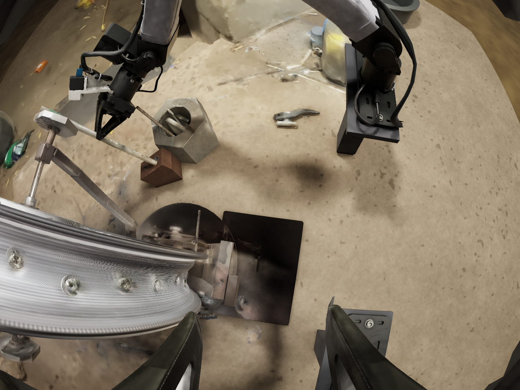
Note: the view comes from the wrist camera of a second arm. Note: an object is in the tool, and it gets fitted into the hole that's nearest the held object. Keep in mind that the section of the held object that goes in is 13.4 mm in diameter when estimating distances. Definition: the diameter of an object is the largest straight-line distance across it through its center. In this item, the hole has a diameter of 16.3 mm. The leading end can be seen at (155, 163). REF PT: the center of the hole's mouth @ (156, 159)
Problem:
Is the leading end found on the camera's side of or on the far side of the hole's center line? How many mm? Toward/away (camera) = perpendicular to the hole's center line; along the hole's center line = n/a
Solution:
Unclear from this view: probably between 17.0 mm to the camera's side and 3.0 mm to the far side. A closer look or another angle would help.
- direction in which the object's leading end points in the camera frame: [0.51, 0.28, 0.82]
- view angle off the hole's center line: 59 degrees
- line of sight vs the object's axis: 59 degrees
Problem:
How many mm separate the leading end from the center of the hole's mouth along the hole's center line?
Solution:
Unclear from this far: roughly 0 to 33 mm. A closer look would settle it.
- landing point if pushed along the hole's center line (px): (155, 163)
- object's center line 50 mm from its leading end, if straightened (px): (139, 156)
